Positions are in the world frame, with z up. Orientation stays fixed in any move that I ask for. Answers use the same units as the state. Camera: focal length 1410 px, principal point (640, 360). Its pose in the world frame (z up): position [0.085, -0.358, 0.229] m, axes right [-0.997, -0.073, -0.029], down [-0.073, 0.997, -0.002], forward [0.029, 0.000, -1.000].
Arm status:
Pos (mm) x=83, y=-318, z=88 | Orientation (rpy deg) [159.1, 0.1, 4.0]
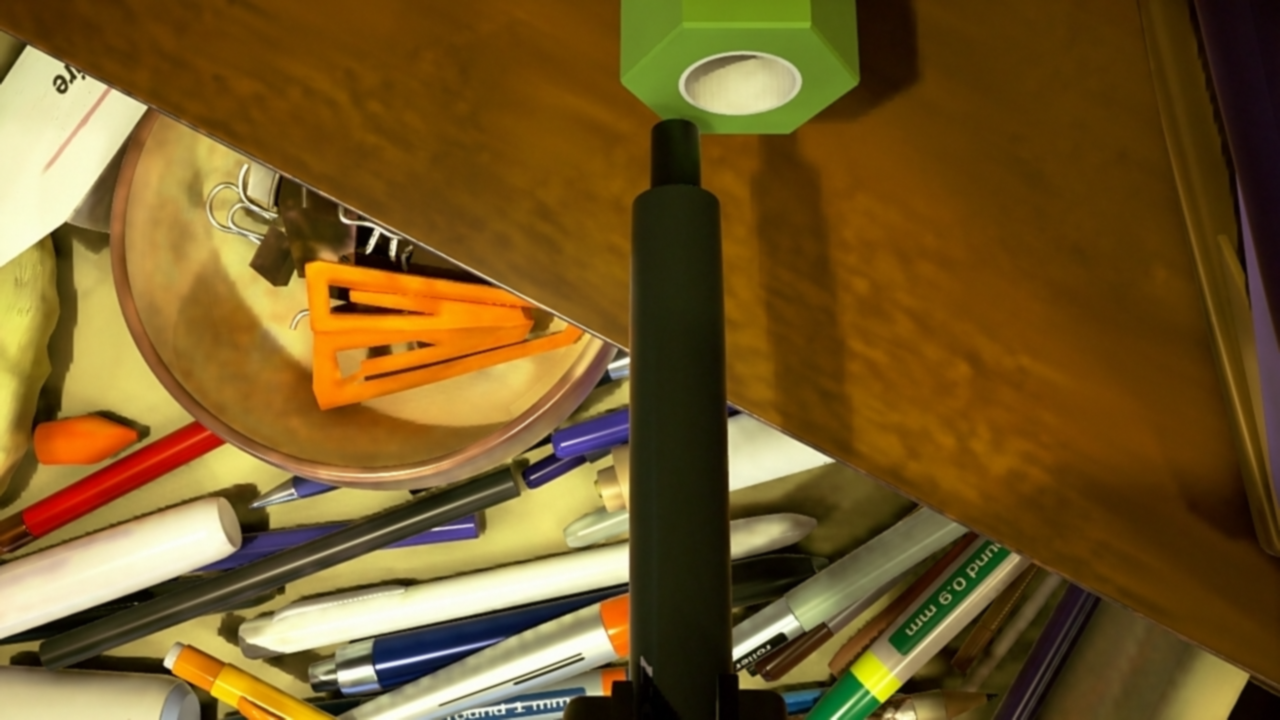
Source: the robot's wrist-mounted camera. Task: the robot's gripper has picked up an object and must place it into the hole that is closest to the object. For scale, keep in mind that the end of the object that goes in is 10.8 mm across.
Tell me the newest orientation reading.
[159.1, 0.1, 4.0]
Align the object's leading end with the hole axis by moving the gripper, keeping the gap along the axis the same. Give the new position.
x=76, y=-320, z=93
